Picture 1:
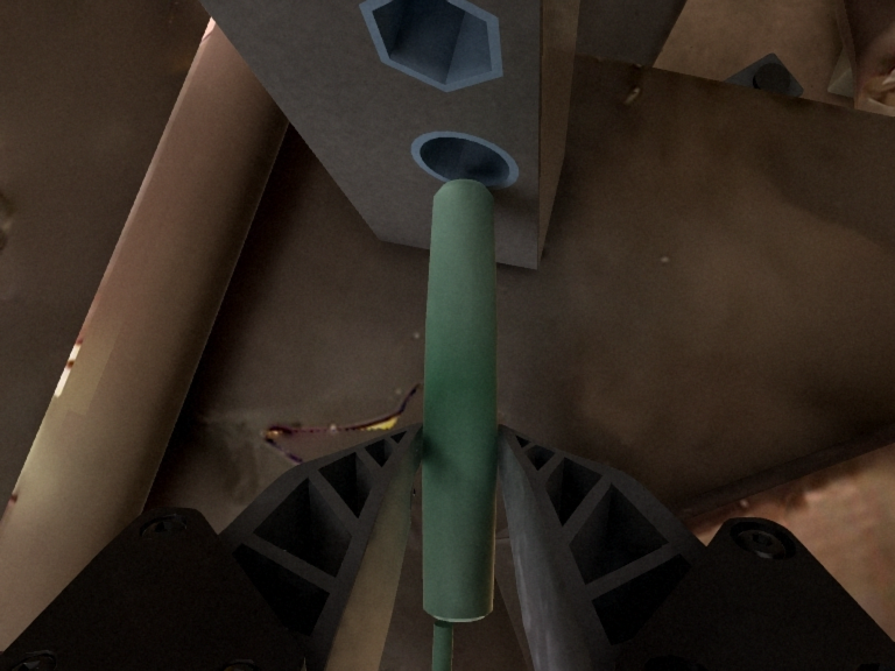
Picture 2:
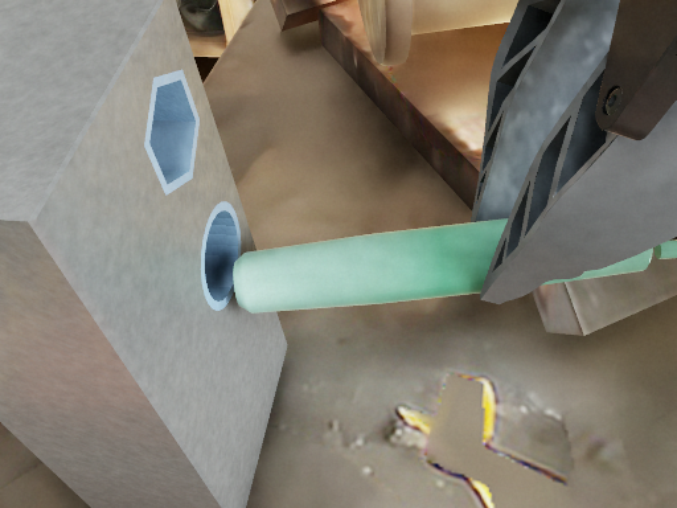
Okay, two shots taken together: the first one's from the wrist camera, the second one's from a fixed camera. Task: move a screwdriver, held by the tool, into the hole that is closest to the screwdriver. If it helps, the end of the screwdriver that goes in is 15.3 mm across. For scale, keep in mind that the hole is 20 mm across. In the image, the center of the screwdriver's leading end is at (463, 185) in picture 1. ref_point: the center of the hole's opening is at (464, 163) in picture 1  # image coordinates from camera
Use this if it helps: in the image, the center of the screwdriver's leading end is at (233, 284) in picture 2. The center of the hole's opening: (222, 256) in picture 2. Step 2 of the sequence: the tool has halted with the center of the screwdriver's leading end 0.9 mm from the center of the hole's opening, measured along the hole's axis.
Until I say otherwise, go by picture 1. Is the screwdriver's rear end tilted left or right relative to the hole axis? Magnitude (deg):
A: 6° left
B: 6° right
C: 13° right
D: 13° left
C

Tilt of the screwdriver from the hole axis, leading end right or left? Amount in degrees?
left, 13°

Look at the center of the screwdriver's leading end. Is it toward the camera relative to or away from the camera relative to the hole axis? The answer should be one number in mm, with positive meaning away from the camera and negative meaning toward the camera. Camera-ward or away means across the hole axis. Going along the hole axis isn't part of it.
8.8

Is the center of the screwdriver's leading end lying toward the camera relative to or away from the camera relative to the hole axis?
away

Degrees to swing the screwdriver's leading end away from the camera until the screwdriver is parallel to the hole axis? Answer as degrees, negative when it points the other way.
-2

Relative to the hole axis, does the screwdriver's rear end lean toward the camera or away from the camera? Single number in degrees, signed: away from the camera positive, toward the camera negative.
-2

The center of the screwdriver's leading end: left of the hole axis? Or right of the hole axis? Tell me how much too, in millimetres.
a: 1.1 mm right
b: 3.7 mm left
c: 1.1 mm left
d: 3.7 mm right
a

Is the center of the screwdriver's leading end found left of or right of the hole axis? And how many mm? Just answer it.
right, 1.1 mm

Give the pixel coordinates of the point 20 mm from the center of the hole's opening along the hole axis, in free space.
(441, 249)

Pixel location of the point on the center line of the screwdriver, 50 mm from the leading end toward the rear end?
(459, 400)

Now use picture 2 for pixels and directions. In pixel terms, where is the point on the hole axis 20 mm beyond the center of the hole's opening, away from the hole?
(310, 261)

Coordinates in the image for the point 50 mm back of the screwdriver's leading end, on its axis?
(452, 262)

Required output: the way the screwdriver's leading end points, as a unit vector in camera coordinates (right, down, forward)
[-0.99, 0.10, 0.05]

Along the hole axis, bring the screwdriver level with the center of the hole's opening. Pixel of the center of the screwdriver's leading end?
(230, 283)

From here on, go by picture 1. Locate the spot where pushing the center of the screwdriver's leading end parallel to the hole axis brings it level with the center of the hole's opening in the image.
(464, 182)

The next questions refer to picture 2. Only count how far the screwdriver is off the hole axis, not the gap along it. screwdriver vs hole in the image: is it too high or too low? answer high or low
low

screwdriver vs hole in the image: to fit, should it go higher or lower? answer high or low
high
